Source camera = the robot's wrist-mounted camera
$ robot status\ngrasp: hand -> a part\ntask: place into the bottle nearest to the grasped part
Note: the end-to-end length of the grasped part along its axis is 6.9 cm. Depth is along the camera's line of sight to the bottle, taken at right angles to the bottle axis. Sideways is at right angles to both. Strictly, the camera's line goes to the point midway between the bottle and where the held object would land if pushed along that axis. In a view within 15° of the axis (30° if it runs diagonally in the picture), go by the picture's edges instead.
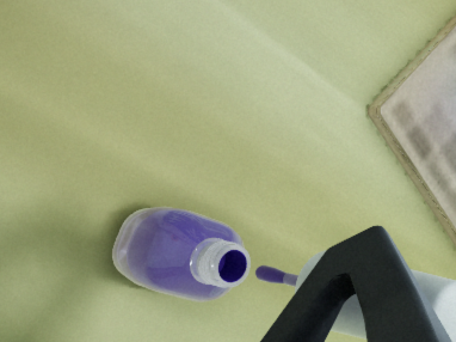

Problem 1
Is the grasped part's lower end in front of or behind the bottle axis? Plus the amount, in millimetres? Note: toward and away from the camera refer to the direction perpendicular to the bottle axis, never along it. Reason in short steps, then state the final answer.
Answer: Leading end at (260, 272), bottle at (233, 266)
Gap along the axis ≈ 23.9 mm
Pushed straight in, it lands at (214, 260)
Its miss has a component of 19.7 px toward the viewer
Scale that way ≈ 3.07 px/mm
Offset = 19.7 / 3.07 = 6.4 mm
Answer: 6.4 mm in front
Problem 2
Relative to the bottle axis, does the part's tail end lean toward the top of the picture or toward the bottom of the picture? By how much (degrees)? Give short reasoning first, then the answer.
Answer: Leading end at (260, 272)
50 mm back along its center line: (391, 304)
If it were straight, that would be at (391, 304)
The difference has a component of 0.1 px toward the top of the picture
At about 5.07 px/mm, that's 0.1 / 5.07 = 0.0 mm
Its tail end leans asin(0.0 / 50) = 0° that way
Answer: 0°
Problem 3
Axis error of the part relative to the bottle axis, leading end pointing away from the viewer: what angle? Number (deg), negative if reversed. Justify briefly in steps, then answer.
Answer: If it were straight, the part would be seen about 34° from end-on
It's seen about 34° from end-on
Its tail end leans 34 - 34 = 0°
Answer: 0
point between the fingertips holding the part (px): (386, 265)
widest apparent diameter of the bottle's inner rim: 33 px
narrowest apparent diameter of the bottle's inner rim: 27 px
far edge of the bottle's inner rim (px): (246, 269)
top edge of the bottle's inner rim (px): (237, 250)
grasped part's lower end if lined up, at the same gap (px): (279, 277)
